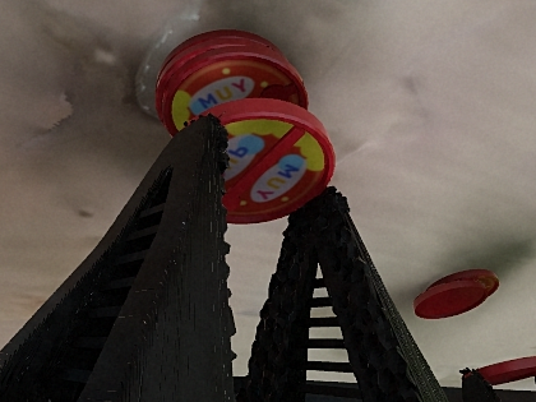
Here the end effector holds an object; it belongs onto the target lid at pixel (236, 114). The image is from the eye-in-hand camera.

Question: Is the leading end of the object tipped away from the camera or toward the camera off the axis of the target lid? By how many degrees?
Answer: away, 1 deg
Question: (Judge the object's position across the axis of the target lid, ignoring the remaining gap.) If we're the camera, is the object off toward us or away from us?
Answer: away from us
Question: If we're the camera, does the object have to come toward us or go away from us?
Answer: toward us
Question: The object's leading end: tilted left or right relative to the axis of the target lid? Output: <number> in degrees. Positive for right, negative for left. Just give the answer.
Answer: 0
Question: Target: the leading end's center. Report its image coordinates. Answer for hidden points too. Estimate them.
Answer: (251, 160)
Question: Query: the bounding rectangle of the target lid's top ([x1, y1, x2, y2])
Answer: [161, 53, 308, 162]
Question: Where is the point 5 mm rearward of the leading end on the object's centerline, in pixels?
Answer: (252, 172)
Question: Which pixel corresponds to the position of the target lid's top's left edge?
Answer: (162, 122)
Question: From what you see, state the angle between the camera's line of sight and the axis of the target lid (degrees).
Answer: 43 deg
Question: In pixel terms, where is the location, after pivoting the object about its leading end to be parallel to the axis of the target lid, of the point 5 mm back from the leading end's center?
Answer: (252, 173)
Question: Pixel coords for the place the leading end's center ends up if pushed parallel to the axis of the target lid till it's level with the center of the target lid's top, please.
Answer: (246, 121)
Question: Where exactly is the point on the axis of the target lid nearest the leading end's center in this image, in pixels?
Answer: (240, 153)
